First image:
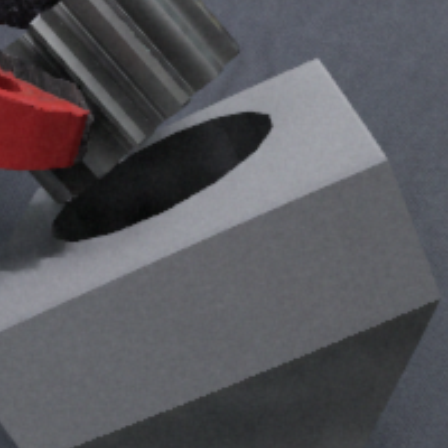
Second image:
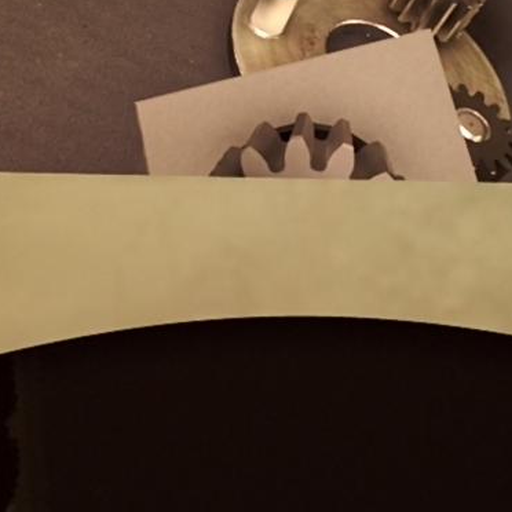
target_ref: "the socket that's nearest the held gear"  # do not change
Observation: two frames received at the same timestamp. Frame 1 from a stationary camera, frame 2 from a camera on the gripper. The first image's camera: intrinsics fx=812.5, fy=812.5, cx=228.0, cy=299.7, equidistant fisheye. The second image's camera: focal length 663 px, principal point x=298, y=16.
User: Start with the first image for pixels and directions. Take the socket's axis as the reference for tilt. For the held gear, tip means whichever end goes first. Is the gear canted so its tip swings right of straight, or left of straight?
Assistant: Right

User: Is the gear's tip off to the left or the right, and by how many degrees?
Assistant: The right, 13°

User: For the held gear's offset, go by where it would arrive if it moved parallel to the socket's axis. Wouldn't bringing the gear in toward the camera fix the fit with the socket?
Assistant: No

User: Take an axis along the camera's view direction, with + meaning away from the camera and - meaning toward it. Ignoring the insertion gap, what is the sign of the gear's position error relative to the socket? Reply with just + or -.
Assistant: -

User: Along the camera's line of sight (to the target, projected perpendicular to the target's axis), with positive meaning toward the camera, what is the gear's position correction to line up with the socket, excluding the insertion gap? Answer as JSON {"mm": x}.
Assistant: {"mm": -1.5}

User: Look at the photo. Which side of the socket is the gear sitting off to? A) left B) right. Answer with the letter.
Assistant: B

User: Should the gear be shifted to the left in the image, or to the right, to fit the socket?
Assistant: It should be shifted to the left.

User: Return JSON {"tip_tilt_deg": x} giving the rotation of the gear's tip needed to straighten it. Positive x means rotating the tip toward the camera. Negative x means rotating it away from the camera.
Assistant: {"tip_tilt_deg": -8}

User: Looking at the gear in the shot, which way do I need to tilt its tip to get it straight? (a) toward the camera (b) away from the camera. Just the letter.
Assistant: b
